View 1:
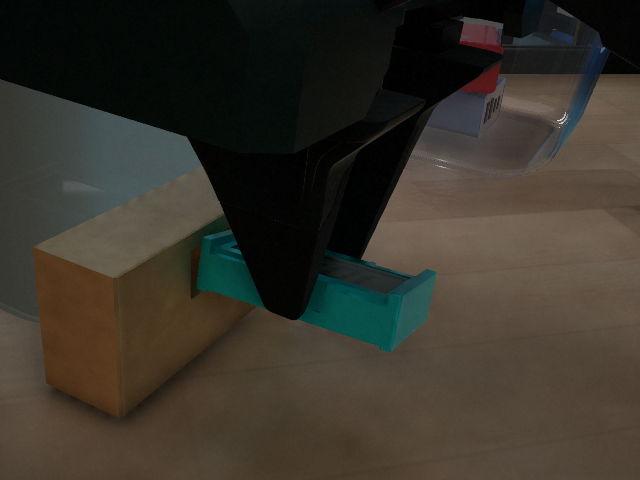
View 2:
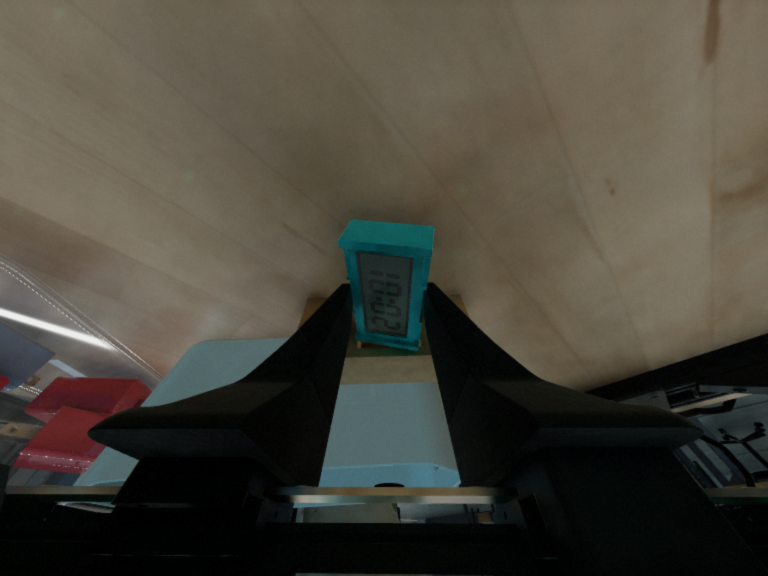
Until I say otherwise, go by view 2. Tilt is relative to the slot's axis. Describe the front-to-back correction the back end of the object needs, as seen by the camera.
Leaning away from the camera

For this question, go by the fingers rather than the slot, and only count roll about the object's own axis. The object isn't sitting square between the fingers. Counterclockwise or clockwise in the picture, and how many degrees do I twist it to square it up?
Counterclockwise, 11°

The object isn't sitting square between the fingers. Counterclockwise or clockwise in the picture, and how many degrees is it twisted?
Clockwise, 11°

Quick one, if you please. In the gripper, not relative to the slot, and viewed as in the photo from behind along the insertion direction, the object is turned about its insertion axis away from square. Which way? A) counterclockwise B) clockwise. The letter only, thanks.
B

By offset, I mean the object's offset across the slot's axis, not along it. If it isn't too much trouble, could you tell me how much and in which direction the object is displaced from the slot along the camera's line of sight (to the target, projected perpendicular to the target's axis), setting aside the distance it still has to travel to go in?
1 mm toward the camera

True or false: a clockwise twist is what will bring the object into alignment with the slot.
False

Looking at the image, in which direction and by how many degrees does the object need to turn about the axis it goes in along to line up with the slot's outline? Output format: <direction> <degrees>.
counterclockwise 13
